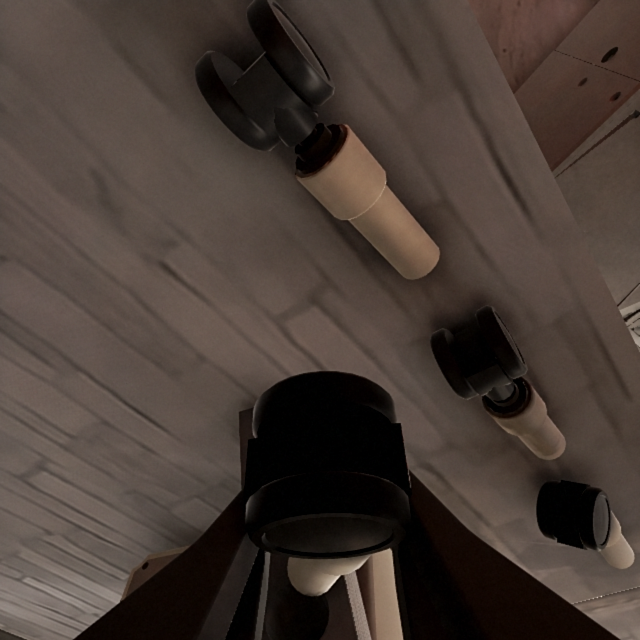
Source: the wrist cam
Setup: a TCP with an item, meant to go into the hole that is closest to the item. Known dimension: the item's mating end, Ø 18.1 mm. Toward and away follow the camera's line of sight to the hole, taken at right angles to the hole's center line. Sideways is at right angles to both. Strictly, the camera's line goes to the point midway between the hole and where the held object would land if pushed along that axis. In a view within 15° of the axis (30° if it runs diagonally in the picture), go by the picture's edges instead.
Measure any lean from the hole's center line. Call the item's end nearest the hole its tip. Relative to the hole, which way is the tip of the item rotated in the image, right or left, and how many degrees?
Left, 12.5 degrees
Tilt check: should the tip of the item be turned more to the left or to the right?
right
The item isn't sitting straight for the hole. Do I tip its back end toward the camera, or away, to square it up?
Away
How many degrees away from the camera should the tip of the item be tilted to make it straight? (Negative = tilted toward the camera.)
-23.8°
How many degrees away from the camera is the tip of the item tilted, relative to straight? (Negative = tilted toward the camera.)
23.8°
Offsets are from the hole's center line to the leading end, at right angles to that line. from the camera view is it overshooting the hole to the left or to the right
to the right
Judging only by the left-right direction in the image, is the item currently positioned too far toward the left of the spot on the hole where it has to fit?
No
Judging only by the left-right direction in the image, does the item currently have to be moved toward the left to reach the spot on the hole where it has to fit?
Yes
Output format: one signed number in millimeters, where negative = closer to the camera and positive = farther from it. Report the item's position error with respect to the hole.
7.4
